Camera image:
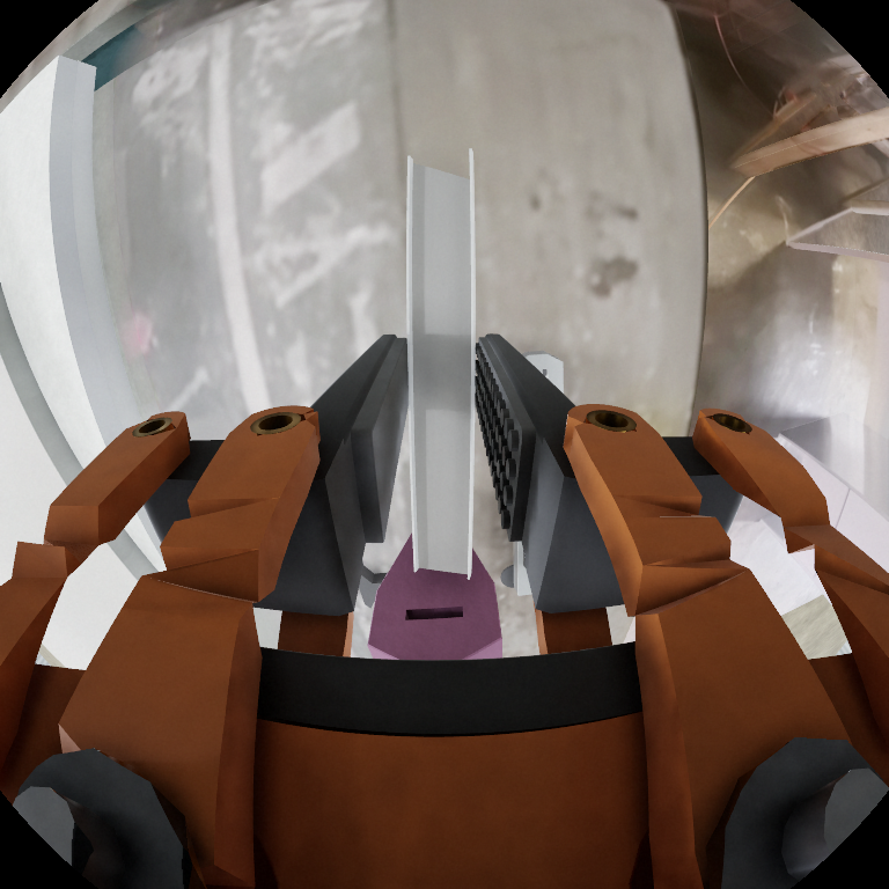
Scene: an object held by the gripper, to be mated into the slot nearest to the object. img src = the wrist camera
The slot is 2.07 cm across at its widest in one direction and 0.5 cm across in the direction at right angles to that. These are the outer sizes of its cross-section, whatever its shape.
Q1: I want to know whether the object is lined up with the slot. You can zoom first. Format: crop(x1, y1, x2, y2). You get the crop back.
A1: crop(240, 340, 550, 650)
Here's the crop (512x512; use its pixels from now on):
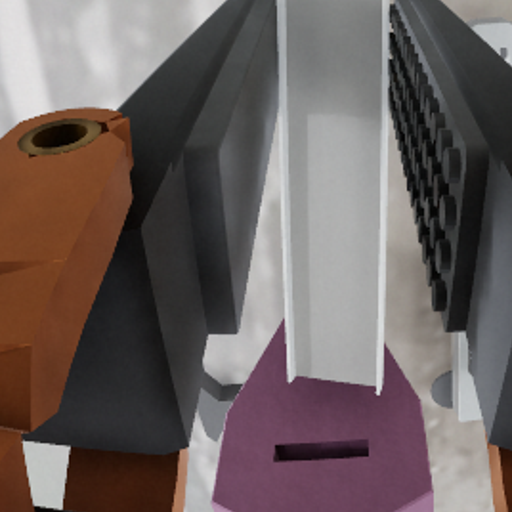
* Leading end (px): [335, 383]
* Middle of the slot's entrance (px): [321, 450]
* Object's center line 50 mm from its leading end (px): [333, 148]
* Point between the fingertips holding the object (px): [332, 52]
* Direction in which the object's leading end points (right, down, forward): [0.00, 0.96, 0.26]
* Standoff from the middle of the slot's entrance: 16 mm
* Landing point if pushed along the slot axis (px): [342, 431]
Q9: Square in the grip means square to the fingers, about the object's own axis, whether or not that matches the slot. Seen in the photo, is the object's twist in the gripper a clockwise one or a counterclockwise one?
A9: It's a clockwise twist.
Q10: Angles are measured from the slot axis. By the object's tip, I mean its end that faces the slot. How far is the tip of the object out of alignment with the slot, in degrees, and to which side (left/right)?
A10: 7 degrees, left
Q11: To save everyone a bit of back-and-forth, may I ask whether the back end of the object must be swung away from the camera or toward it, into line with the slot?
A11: Toward
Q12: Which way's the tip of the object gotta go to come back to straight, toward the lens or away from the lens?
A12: Away
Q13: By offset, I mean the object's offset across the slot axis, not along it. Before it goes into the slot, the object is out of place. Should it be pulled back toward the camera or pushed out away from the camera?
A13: Pulled back
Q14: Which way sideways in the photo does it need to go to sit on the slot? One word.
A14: left
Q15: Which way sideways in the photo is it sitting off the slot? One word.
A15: right
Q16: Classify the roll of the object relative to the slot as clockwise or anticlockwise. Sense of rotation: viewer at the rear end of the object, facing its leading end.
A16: Clockwise
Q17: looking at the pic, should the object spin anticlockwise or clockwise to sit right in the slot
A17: anticlockwise
